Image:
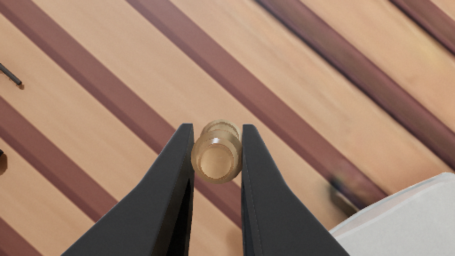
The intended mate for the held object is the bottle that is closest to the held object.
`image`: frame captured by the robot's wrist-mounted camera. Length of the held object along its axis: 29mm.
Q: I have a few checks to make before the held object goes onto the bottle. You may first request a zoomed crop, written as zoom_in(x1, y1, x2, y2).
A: zoom_in(180, 100, 280, 200)
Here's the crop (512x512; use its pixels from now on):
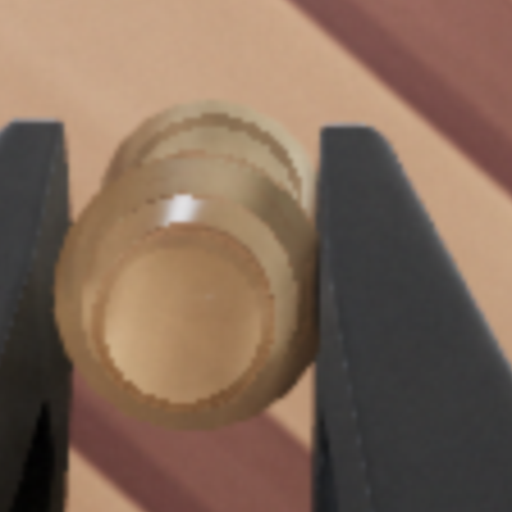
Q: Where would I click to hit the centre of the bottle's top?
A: (212, 204)
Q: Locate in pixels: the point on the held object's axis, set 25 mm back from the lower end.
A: (183, 316)
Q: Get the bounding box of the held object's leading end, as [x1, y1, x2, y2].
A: [74, 151, 321, 396]
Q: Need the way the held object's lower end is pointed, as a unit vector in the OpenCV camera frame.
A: [0.01, -0.02, 1.00]
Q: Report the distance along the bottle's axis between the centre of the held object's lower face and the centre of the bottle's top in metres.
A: Hard to tell from nearly end-on: probably 0.0000 to 0.0070 m. A side view would settle it.
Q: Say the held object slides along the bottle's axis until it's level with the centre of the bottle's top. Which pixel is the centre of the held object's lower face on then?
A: (197, 274)
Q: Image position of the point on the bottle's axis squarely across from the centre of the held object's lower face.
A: (213, 203)
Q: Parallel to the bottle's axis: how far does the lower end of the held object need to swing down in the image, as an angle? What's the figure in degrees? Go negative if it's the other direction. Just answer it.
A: 5
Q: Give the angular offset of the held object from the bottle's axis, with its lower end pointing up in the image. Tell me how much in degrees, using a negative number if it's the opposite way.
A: 5
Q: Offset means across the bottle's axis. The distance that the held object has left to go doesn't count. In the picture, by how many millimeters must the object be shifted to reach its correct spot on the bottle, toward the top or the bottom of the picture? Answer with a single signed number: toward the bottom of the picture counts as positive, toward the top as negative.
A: -4.0 mm
